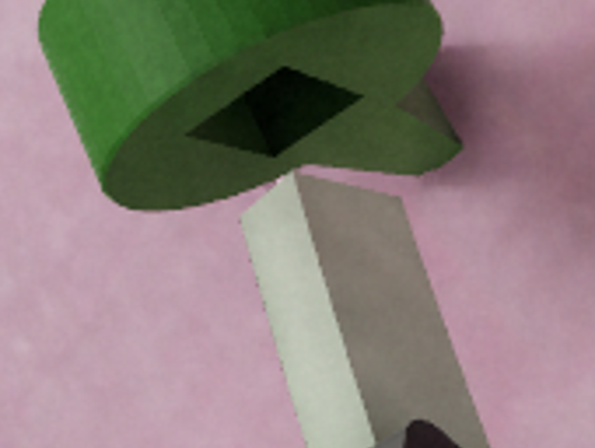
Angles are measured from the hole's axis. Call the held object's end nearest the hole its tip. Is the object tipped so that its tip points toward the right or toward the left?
Its tip points toward the right.
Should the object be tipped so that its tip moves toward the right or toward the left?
Its tip should move toward the left.
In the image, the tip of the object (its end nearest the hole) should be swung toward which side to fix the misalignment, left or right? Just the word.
left
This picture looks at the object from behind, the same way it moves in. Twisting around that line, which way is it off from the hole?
Counterclockwise.
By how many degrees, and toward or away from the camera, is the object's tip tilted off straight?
12 degrees, away from the camera.
